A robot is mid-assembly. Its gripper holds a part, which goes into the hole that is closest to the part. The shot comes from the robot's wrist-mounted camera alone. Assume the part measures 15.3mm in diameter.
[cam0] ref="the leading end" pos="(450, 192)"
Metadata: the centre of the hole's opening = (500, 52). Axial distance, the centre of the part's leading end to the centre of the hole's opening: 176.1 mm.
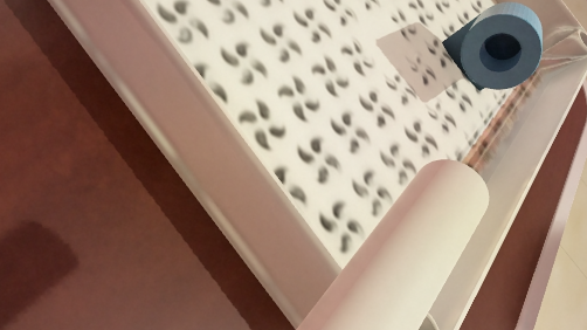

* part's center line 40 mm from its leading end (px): (368, 314)
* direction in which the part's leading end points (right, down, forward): [0.56, -0.49, 0.67]
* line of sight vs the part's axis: 36°
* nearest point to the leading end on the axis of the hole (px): (450, 206)
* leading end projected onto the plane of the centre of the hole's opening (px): (500, 45)
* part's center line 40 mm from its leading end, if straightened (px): (417, 290)
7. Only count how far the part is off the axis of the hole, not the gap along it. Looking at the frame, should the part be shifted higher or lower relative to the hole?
Lower
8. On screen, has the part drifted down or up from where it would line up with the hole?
Up
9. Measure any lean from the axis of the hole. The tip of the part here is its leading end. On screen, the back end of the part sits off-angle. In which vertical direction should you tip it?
Up
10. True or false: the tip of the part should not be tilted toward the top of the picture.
True
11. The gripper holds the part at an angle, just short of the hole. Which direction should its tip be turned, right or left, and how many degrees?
Left, 10 degrees
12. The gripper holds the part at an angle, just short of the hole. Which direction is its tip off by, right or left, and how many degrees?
Right, 10 degrees
